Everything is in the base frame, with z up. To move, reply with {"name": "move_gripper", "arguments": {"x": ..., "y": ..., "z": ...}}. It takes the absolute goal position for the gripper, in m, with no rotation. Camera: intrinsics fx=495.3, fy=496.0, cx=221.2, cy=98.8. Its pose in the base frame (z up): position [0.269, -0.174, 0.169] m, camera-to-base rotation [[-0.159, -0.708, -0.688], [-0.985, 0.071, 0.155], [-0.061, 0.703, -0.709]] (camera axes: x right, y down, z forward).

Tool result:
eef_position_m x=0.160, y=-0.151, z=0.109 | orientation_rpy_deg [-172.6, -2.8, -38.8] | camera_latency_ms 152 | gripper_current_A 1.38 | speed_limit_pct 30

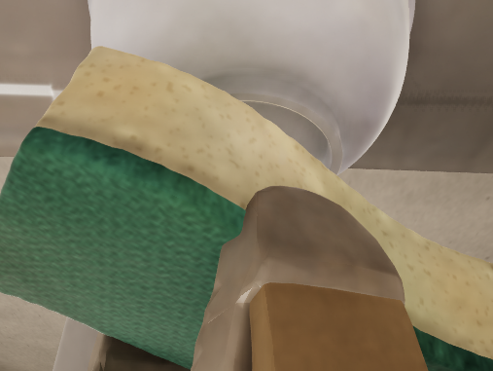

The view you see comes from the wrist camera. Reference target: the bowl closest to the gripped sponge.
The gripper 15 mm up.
{"name": "move_gripper", "arguments": {"x": 0.160, "y": -0.151, "z": 0.124}}
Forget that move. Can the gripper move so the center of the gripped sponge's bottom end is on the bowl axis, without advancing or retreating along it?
{"name": "move_gripper", "arguments": {"x": 0.156, "y": -0.150, "z": 0.109}}
